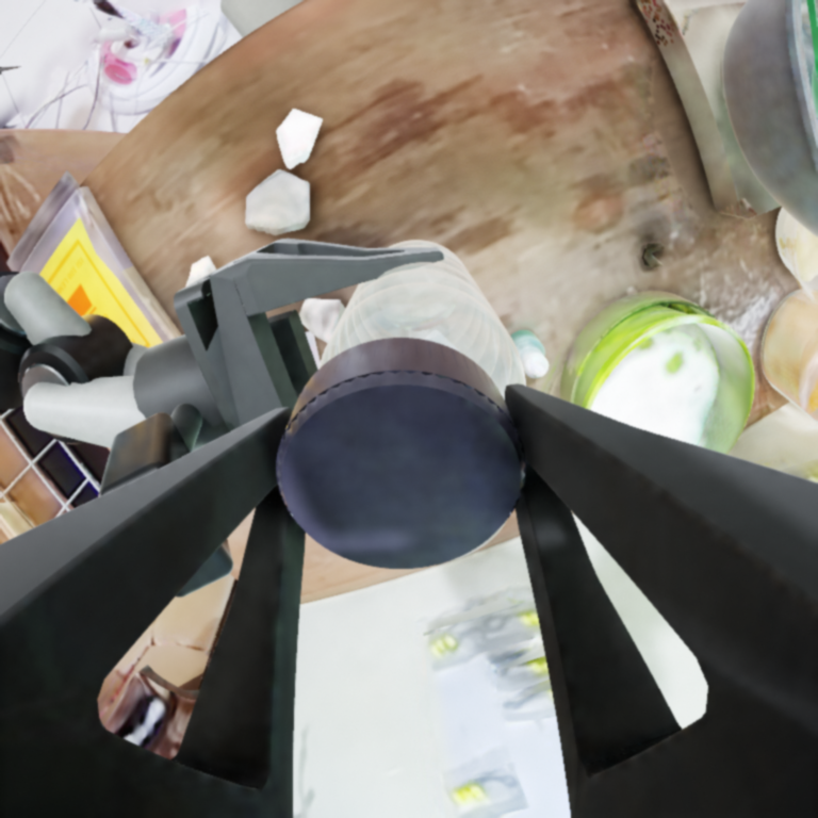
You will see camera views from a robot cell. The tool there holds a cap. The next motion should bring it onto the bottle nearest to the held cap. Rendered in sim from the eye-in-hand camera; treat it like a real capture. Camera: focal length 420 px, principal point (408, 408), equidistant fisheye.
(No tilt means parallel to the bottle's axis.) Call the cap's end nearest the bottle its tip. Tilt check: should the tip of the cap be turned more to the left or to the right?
right
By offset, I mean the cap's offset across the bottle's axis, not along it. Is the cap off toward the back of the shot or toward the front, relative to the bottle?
Toward the front
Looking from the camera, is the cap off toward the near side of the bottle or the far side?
Near side
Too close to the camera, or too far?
Too close.
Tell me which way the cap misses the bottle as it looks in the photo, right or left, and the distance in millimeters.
Left, 4.8 millimeters
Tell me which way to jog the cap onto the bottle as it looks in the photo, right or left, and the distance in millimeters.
Right, 4.8 millimeters
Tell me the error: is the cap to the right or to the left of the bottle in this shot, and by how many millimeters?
To the left, 4.8 millimeters
